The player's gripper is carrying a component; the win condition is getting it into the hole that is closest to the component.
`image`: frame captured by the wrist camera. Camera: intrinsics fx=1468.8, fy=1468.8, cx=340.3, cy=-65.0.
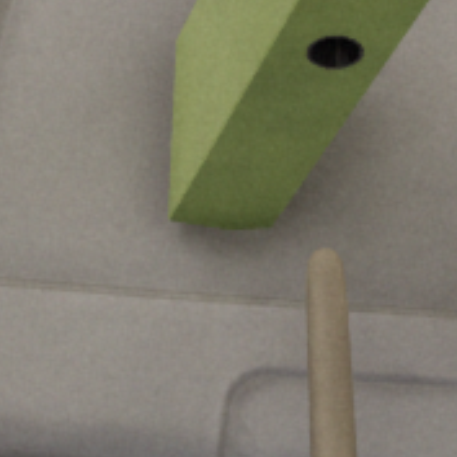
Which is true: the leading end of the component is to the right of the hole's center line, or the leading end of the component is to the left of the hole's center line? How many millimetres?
left, 2.0 mm
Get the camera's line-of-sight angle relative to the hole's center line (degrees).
54°
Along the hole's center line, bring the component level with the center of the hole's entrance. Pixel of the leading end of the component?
[318, 52]
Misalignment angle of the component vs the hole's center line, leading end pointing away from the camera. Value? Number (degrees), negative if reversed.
+11
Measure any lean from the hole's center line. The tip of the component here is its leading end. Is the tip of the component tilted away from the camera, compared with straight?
Yes
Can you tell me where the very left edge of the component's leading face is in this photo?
[305, 258]
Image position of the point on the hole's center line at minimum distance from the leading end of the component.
[342, 257]
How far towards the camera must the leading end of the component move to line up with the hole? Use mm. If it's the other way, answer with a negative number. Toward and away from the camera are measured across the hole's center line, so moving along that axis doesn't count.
-0.1
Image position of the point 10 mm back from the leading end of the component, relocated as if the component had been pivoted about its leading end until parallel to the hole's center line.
[327, 341]
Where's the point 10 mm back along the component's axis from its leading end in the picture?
[328, 331]
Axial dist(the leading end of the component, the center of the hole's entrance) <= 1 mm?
no
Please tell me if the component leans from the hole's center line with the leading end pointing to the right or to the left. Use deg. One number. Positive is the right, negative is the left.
-1
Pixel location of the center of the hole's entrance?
[335, 52]
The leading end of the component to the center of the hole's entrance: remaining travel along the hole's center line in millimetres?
28.2 mm
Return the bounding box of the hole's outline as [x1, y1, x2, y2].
[309, 37, 360, 67]
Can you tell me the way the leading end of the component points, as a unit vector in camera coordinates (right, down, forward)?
[-0.04, -0.62, 0.78]
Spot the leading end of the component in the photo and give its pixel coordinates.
[324, 257]
